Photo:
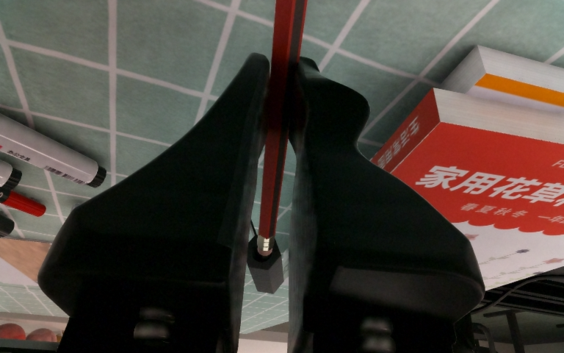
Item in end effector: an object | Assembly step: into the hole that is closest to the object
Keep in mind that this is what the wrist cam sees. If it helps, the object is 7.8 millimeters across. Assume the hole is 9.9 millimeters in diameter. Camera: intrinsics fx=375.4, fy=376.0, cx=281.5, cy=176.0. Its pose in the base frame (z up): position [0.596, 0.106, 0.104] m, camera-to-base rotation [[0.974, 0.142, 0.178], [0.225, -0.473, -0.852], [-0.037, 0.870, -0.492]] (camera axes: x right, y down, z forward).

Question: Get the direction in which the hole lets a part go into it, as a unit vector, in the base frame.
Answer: [0.25, -0.97, 0.00]
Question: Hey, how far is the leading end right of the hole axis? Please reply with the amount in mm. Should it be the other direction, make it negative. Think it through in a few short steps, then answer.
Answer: Leading end at x=264, y=250, hole at x=261, y=251
Gap along the axis ≈ 2.4 mm
Pushed straight in, it lands at x=265, y=251
Its miss has a component of 3.3 px right
Scale that way ≈ 2.12 px/mm
Offset = 3.3 / 2.12 = 1.6 mm
=> +1.6
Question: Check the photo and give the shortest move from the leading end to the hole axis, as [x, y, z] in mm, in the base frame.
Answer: [-1.5, -0.4, 0.1]
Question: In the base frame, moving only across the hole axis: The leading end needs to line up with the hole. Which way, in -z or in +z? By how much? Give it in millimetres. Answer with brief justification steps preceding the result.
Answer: Move right ≈ -1.6 mm, along [0.93, 0.24, -0.27]
Move away from the camera ≈ 0.4 mm, along [-0.26, -0.07, -0.96]
z: -1.6 × -0.27 + 0.4 × -0.96 = 0.0 mm
=> 0.0 mm
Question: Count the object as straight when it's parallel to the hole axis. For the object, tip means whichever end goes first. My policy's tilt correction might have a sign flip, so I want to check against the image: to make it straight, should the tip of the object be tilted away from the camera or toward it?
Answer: The tip should be tilted away from the camera.
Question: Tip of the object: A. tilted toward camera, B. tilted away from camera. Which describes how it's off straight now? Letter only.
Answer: A
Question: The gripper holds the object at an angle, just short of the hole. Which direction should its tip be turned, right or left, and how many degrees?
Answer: Right, 9 degrees
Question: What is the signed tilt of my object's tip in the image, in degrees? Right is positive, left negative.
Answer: -9°
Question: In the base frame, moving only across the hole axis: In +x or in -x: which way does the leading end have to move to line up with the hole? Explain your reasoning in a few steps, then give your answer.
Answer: Move right ≈ -1.6 mm, along [0.93, 0.24, -0.27]
Move away from the camera ≈ 0.4 mm, along [-0.26, -0.07, -0.96]
x: -1.6 × 0.93 + 0.4 × -0.26 = -1.6 mm
=> -x
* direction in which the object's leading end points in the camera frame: [-0.09, 0.63, 0.77]
